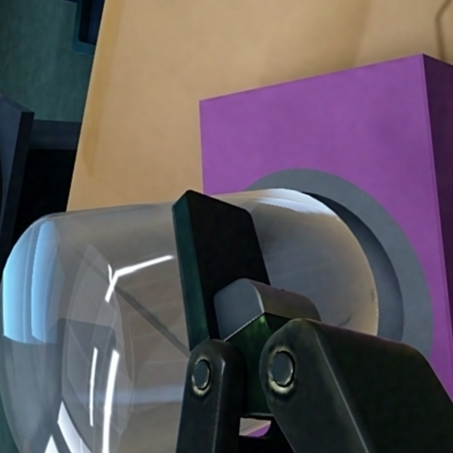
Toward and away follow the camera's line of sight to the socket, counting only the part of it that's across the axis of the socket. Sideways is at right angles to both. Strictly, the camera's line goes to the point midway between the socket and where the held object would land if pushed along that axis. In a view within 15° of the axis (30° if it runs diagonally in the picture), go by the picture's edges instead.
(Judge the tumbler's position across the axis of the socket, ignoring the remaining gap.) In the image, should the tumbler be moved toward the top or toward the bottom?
Bottom

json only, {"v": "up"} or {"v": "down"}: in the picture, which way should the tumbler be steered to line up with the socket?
{"v": "down"}
